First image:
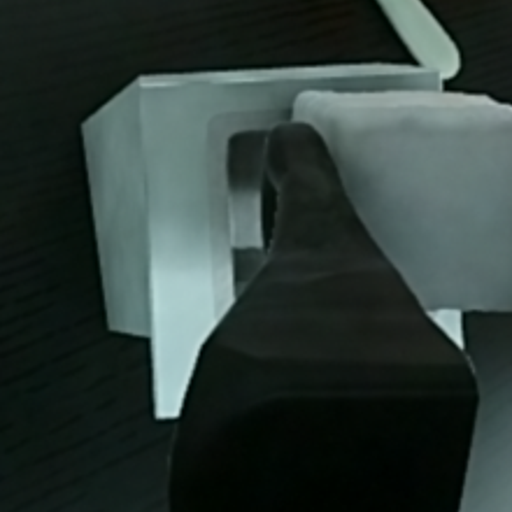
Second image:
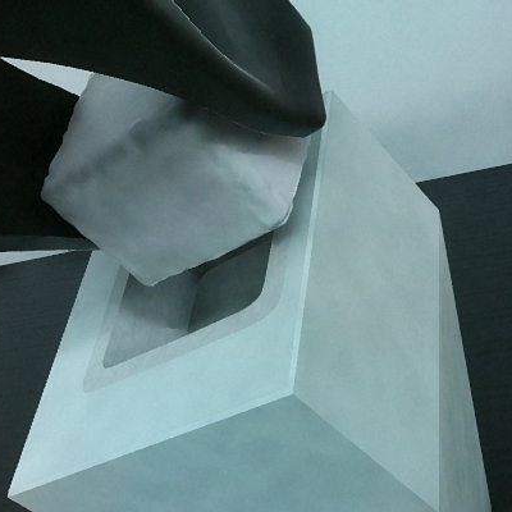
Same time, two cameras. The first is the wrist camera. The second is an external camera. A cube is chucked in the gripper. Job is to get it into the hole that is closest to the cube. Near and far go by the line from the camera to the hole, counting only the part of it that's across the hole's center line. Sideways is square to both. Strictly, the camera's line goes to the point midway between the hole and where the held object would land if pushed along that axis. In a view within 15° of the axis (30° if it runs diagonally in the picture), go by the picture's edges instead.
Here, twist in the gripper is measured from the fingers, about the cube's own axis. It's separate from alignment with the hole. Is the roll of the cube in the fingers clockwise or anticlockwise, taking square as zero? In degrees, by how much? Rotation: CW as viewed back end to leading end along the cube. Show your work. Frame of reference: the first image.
Across its leading end, its midline runs from (373, 90) to (375, 259)
Square in the fingers, that would run from (371, 90) to (377, 259)
So it's rolled about 1° clockwise
Answer: 1° clockwise

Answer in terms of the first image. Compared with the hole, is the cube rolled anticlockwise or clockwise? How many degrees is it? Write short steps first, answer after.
Across its leading end, its midline runs from (373, 90) to (375, 259)
Matched to the hole, that would run from (368, 90) to (381, 259)
So it's rolled about 3° clockwise
Answer: 3° clockwise

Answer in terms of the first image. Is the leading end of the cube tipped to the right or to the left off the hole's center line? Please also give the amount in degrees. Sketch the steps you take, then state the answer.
Leading end at (374, 174)
20 mm back along its center line: (415, 197)
If it were straight, that would be at (417, 197)
The difference has a component of 1.7 px to the left
At about 6.02 px/mm, that's 1.7 / 6.02 = 0.3 mm
Its back end leans asin(0.3 / 20) = 1° that way, so its leading end points to the right
Answer: 1° right

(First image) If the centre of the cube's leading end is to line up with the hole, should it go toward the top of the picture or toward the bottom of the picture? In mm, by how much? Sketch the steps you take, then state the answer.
Leading end at (374, 174), hole at (321, 217)
Gap along the axis ≈ 2.2 mm
Pushed straight in, it lands at (370, 172)
Its miss has a component of 45.2 px toward the top of the picture
Scale that way ≈ 5.09 px/mm
Offset = 45.2 / 5.09 = 8.9 mm
Answer: 8.9 mm down
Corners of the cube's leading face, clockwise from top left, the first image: (289, 89), (459, 91), (463, 261), (290, 258)
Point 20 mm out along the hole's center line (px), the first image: (353, 248)
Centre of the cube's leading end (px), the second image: (238, 192)
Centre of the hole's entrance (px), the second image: (194, 258)
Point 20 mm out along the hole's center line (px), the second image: (110, 185)
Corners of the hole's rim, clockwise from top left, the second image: (143, 225), (288, 144), (262, 301), (98, 374)
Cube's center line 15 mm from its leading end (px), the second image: (177, 135)
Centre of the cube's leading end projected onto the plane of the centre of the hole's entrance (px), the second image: (247, 200)

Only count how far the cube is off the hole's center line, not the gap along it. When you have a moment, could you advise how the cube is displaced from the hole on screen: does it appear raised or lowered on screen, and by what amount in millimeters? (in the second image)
Raised, 13.4 mm

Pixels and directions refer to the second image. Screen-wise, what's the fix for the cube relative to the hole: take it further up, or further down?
Take it further down on the screen.
